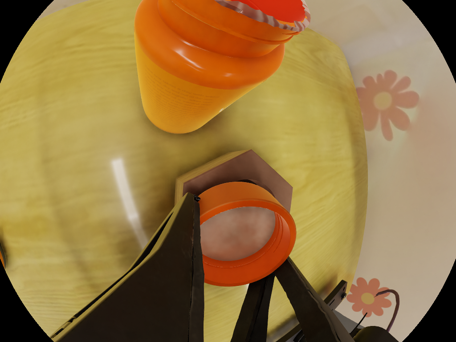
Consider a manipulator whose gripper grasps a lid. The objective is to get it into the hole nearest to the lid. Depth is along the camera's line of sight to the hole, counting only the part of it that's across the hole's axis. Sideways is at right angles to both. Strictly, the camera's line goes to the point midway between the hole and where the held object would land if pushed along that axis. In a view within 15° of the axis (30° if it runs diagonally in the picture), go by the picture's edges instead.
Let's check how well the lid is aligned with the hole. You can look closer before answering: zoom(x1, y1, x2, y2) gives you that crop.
zoom(70, 60, 320, 310)
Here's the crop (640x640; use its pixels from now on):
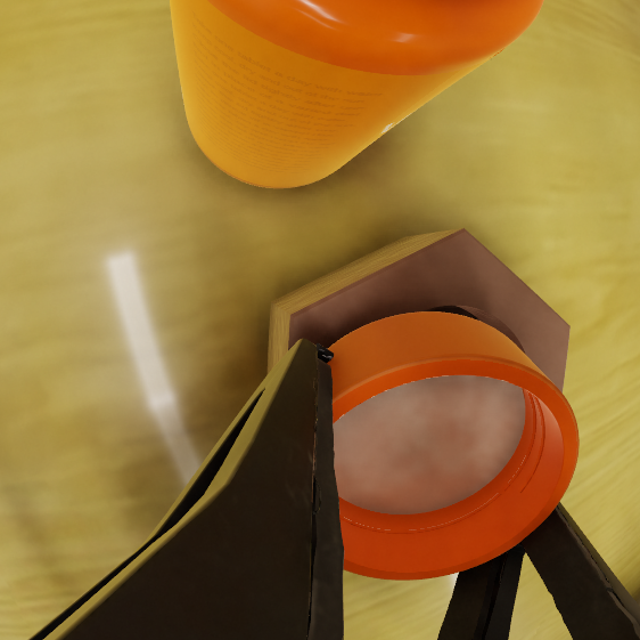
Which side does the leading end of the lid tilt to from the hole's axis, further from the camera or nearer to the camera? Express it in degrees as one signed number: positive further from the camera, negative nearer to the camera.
2
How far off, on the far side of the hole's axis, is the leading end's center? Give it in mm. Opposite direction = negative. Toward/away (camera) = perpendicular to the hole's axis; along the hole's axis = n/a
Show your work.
Leading end at x=417, y=428, hole at x=448, y=415
Gap along the axis ≈ 10.5 mm
Pushed straight in, it lands at x=395, y=412
Its miss has a component of 45.0 px nearer to the camera
Scale that way ≈ 3.76 px/mm
Offset = 45.0 / 3.76 = 12.0 mm
Final answer: -12.0
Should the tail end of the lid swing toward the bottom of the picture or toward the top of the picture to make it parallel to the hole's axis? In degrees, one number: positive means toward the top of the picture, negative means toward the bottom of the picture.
20
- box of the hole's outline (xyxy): [342, 305, 532, 510]
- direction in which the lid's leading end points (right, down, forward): [-0.16, -0.29, 0.94]
